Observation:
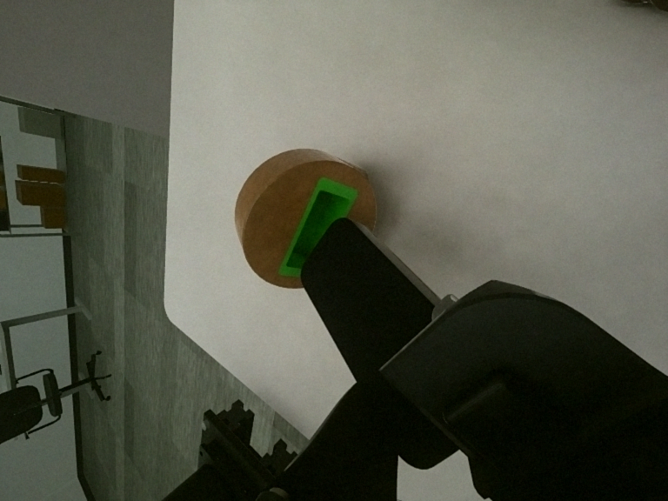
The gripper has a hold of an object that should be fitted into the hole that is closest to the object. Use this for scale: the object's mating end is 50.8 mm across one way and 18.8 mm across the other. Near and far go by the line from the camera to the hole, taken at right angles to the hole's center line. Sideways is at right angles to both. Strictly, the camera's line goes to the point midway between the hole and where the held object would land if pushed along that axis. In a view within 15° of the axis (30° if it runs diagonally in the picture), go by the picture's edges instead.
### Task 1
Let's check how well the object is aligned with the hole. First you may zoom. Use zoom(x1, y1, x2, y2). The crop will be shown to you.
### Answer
zoom(220, 140, 460, 380)
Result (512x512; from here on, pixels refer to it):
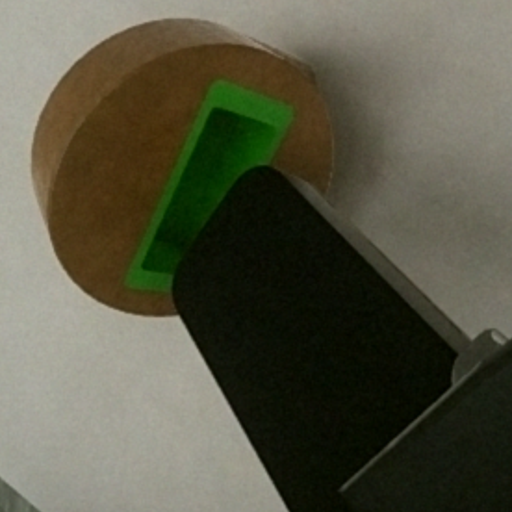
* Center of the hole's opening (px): [207, 200]
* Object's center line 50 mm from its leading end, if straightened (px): [320, 342]
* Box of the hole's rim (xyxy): [138, 103, 278, 278]
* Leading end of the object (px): [226, 226]
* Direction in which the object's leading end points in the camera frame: [-0.47, -0.61, 0.64]
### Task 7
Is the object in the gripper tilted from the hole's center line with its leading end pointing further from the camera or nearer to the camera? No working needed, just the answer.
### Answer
Nearer
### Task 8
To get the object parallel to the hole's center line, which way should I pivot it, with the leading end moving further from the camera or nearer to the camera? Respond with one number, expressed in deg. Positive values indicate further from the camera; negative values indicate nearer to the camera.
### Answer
6
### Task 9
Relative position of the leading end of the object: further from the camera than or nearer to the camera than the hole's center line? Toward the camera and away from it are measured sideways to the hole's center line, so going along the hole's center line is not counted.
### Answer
Further
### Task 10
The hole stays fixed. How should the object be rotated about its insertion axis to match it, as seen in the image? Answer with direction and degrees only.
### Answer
counterclockwise 8 degrees
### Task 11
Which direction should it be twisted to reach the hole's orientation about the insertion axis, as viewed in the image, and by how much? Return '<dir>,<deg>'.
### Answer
counterclockwise,8
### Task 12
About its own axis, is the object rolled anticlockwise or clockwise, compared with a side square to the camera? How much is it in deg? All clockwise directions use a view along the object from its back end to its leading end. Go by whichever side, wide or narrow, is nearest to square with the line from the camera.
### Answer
Anticlockwise, 25 deg
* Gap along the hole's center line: 9 mm
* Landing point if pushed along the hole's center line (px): [214, 211]
